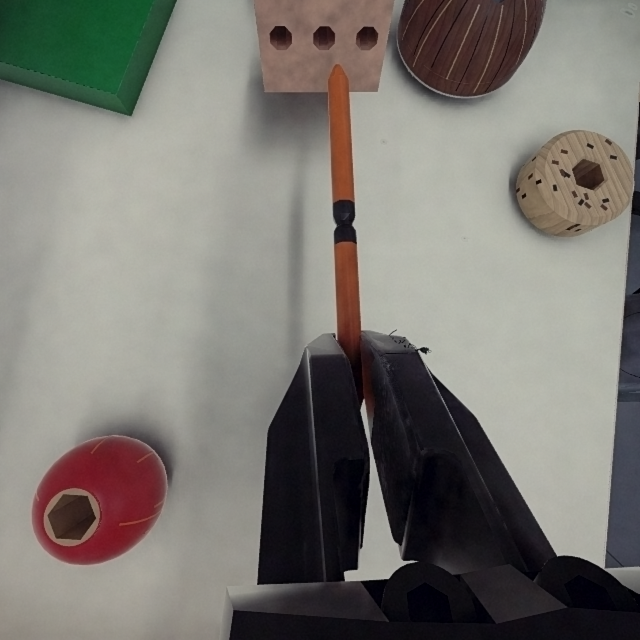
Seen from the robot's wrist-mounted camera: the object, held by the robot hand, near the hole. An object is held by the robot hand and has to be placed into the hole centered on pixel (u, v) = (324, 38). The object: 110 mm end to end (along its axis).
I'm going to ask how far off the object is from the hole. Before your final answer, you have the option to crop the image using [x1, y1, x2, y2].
[210, 0, 430, 220]
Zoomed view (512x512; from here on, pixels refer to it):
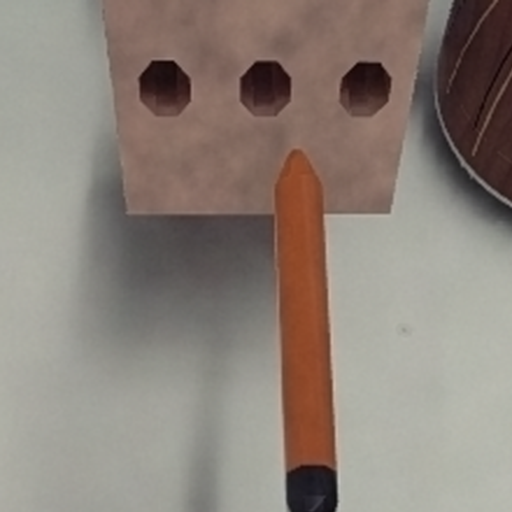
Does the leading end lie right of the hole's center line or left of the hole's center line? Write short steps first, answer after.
Leading end at (296, 157), hole at (265, 89)
Gap along the axis ≈ 23.9 mm
Pushed straight in, it lands at (287, 50)
Its miss has a component of 24.6 px right
Scale that way ≈ 6.6 px/mm
Offset = 24.6 / 6.6 = 3.7 mm
=> right
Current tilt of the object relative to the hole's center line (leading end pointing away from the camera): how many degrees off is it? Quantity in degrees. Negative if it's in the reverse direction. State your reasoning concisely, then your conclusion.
If it were straight, the object would be seen about 34° from end-on
It's seen about 44° from end-on
Its tail end leans 44 - 34 = 10° away from the camera, so its leading end points toward the camera
=> -10
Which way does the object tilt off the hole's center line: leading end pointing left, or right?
right
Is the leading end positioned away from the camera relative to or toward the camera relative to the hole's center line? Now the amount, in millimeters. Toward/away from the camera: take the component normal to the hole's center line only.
toward, 5.0 mm
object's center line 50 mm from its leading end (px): (311, 488)
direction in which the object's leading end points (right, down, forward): [-0.03, -0.98, 0.19]
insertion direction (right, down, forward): [-0.04, -0.93, 0.37]
